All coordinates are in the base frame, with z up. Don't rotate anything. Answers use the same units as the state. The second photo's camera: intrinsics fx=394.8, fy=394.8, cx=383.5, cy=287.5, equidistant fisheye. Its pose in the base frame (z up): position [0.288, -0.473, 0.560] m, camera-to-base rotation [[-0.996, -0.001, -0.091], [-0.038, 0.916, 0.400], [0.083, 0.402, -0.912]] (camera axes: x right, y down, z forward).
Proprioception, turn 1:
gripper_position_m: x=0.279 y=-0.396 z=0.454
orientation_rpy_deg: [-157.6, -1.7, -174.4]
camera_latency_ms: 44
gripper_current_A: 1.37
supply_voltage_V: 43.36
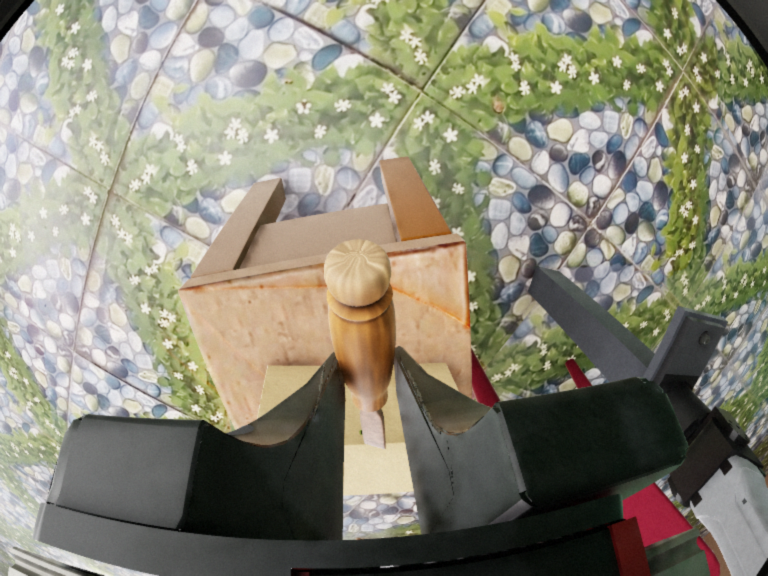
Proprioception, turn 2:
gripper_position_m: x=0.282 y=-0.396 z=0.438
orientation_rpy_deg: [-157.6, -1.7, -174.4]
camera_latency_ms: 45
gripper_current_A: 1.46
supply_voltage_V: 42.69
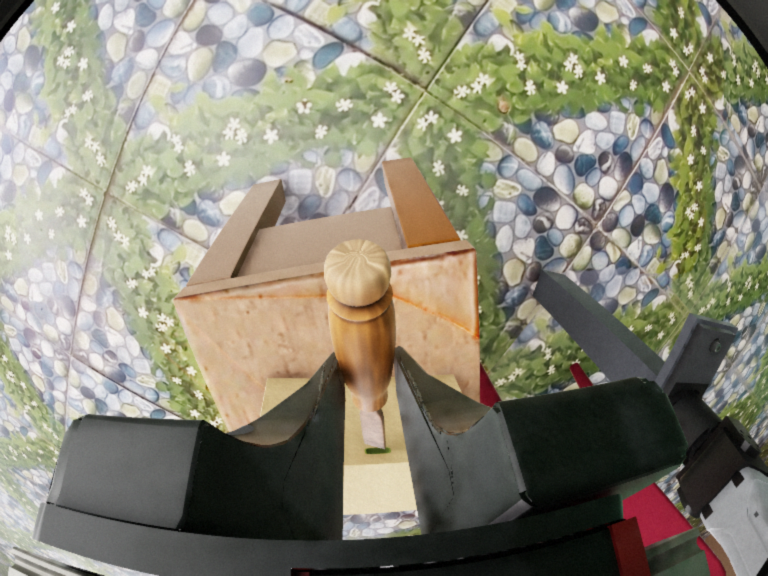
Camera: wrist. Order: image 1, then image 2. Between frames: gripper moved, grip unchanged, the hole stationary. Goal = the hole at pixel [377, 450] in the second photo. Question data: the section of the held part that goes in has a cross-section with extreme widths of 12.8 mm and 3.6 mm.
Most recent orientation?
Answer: [-157.6, -1.7, -174.4]

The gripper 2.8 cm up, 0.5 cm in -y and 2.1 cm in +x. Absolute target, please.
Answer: x=0.303 y=-0.401 z=0.466

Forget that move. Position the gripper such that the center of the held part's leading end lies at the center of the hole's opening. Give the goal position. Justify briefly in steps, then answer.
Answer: Now at x=0.282 y=-0.396 z=0.438
Move by x=-0.002 y=0.004 z=0.000
x: 0.282 - 0.002 = 0.280
y: -0.396 + 0.004 = -0.392
z: 0.438 + 0.000 = 0.438
Final answer: x=0.280 y=-0.392 z=0.438
